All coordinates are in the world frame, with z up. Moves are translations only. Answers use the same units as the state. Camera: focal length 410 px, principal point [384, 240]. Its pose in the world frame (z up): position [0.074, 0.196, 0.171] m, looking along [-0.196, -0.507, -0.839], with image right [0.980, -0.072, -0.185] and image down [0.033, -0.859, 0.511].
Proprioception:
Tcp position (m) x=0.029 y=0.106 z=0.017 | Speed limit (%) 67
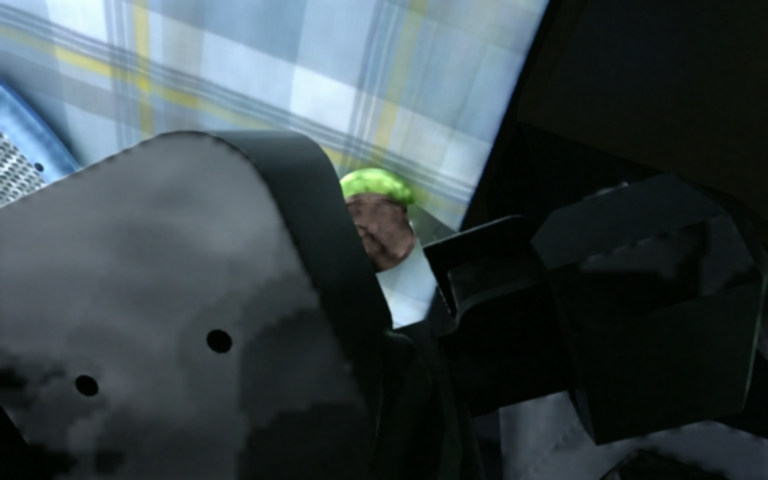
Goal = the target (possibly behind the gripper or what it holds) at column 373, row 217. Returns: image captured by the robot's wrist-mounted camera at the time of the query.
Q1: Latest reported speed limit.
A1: 67%
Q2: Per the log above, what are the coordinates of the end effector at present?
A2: x=0.029 y=0.106 z=0.017
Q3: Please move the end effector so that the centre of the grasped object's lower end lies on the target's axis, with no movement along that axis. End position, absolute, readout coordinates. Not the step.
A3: x=0.030 y=0.110 z=0.017
